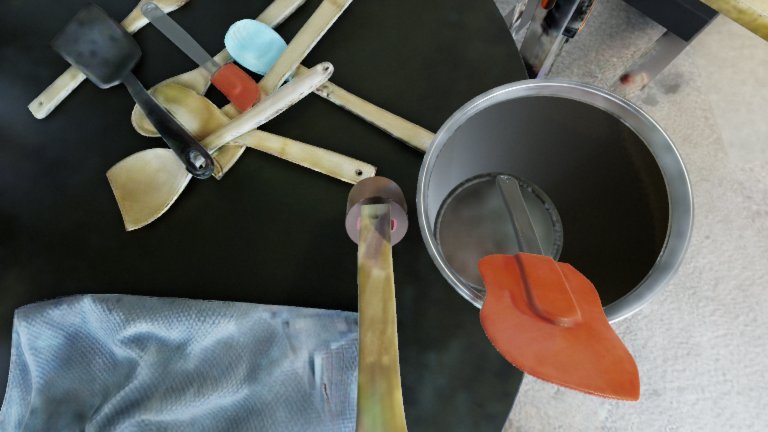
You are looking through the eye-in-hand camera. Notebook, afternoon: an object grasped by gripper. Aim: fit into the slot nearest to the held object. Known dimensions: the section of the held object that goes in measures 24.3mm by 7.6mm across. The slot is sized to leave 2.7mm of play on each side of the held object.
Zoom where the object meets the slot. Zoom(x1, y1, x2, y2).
zoom(280, 130, 430, 280)
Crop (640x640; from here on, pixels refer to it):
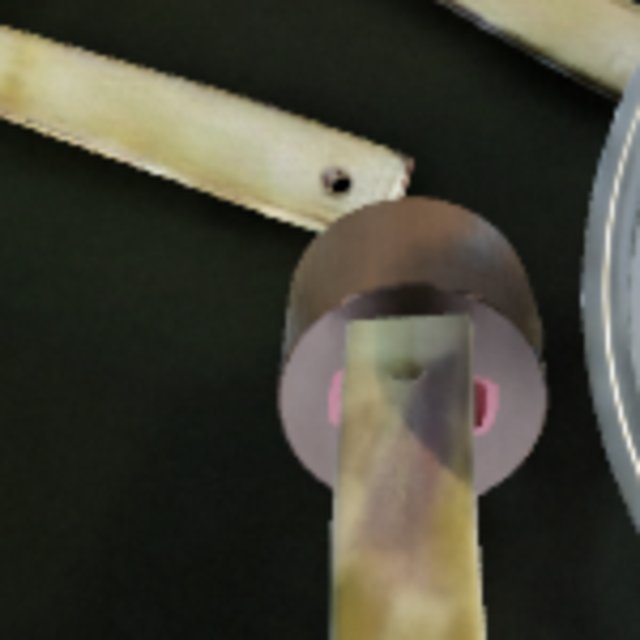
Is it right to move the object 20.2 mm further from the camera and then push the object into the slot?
Not yet. Roll the object 10° clockwise, as seen from its rear end. Then make that move, and push it straight in.
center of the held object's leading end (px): (409, 328)
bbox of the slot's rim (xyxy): [338, 371, 487, 433]
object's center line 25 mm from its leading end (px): (410, 399)
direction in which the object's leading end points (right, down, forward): [-0.03, -0.51, 0.86]
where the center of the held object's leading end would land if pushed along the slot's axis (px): (409, 315)
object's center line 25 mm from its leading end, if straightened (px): (411, 399)
